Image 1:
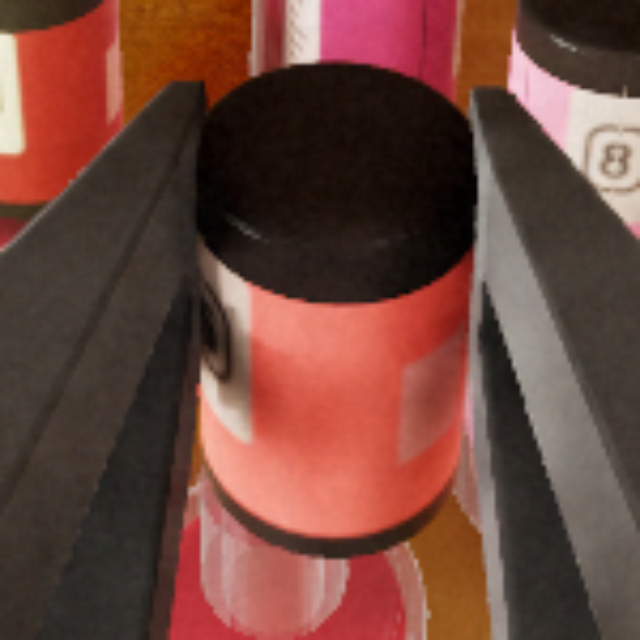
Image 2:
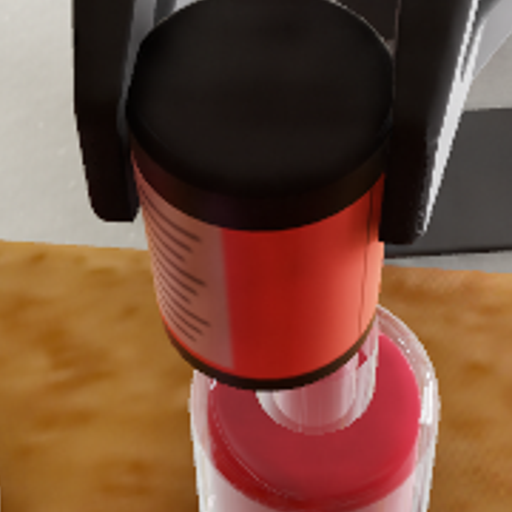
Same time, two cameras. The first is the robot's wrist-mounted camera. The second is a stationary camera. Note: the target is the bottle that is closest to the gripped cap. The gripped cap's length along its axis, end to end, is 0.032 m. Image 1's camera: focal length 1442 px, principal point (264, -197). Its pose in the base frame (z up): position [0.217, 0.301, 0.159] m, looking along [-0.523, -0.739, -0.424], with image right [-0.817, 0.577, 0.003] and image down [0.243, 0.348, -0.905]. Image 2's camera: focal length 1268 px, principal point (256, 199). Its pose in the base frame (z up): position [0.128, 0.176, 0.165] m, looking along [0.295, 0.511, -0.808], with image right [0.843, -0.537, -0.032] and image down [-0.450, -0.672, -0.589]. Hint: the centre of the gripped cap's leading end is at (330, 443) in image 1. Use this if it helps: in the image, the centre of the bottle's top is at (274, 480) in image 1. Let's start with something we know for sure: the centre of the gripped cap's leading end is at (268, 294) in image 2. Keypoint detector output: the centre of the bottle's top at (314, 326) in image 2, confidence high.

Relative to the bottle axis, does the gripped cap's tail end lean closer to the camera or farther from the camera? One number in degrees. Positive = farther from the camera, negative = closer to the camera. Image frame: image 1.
-1

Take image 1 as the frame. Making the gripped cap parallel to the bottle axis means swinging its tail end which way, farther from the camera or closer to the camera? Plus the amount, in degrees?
Farther, 1°

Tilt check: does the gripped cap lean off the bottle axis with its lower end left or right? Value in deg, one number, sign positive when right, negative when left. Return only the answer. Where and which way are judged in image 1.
0
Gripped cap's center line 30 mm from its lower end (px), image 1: (336, 160)
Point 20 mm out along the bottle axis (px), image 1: (275, 304)
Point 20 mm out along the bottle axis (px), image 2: (316, 212)
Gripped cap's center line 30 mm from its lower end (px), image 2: (261, 93)
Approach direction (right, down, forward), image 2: [0.03, 0.59, 0.81]
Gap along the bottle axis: 5.1 mm
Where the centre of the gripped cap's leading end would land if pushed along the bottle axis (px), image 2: (269, 320)
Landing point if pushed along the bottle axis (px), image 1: (329, 485)

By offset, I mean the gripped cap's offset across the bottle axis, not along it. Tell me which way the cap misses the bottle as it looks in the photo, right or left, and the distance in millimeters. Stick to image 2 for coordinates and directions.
Left, 4.6 millimeters
